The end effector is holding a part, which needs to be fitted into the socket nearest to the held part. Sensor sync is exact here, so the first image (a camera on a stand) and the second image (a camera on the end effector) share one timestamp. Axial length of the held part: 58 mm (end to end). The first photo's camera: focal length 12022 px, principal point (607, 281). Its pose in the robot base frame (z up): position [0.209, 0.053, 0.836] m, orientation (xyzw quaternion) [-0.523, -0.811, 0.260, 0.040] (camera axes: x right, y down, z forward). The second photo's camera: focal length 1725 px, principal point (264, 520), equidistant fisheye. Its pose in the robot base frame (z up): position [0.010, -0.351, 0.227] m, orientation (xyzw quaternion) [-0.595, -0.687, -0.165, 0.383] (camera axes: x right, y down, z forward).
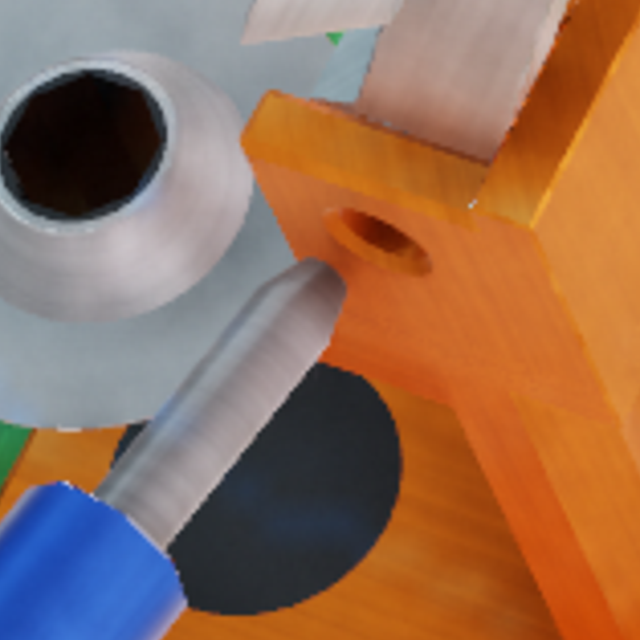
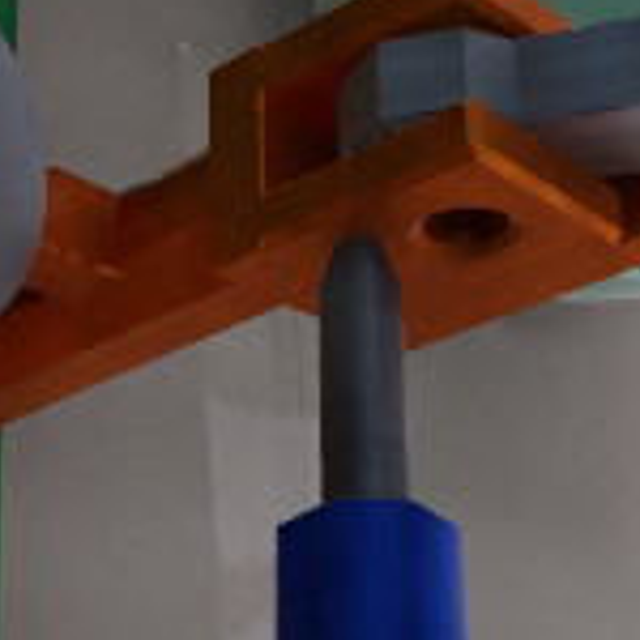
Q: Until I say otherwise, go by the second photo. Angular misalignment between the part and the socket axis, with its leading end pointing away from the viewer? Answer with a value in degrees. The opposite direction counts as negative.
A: 12
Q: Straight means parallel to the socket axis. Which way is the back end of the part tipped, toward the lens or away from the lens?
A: Toward the lens
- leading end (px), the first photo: (327, 273)
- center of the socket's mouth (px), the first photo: (377, 240)
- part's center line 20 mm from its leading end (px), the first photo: (149, 494)
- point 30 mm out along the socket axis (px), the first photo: (181, 631)
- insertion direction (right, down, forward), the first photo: [0.42, -0.84, 0.34]
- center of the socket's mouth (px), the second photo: (466, 232)
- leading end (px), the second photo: (358, 248)
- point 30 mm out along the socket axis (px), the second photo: (488, 630)
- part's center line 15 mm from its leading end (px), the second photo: (363, 421)
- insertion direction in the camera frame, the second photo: [-0.01, -0.96, 0.30]
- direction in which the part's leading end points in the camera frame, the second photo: [0.01, -0.88, 0.48]
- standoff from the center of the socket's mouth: 1 mm
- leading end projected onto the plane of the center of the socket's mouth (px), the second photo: (358, 237)
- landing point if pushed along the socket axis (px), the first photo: (333, 261)
